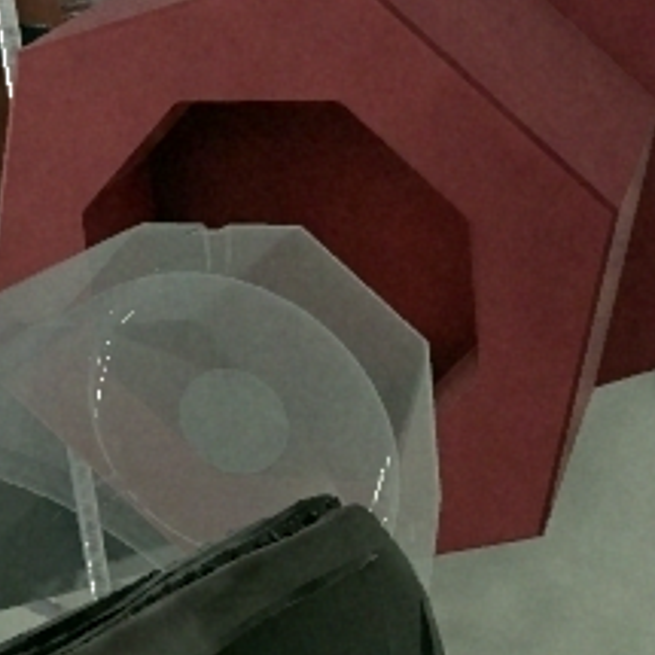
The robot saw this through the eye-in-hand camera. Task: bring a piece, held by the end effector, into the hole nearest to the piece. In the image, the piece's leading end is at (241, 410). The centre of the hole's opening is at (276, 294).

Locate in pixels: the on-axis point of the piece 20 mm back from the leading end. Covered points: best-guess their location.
(180, 496)

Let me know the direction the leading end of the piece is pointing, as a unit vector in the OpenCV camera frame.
[0.28, -0.26, 0.92]

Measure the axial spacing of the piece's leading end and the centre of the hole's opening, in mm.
31.7

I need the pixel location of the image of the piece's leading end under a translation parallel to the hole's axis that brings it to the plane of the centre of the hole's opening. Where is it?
(320, 301)

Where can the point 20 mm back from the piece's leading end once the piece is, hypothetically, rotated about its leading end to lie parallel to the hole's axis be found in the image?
(178, 497)

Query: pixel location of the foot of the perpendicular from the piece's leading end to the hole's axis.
(191, 402)

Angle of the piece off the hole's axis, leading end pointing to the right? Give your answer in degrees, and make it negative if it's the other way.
0

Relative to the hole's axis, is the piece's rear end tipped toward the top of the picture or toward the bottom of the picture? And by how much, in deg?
0°

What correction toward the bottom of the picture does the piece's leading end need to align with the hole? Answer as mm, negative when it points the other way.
-0.2
